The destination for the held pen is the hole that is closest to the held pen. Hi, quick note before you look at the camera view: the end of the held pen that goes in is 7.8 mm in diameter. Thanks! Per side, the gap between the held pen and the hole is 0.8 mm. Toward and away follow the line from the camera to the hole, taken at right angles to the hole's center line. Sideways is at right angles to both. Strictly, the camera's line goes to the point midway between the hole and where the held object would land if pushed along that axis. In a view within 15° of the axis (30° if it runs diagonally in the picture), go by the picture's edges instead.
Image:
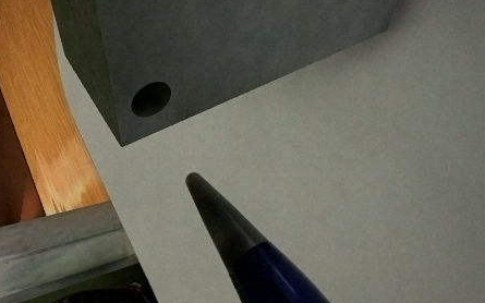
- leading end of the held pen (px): [190, 176]
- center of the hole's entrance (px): [151, 99]
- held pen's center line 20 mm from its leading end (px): [255, 265]
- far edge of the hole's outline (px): [159, 111]
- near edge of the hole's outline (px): [142, 87]
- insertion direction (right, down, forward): [-0.51, -0.59, 0.62]
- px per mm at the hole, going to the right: 4.8
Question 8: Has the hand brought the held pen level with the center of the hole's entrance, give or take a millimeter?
no
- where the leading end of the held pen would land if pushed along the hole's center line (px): [143, 109]
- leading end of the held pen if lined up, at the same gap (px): [200, 165]
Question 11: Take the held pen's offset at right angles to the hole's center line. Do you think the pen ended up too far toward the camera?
No
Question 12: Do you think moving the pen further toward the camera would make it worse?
No
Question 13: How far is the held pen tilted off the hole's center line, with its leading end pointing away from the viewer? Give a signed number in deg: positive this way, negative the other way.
-1
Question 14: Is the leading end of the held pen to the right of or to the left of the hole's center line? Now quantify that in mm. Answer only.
left, 2.6 mm
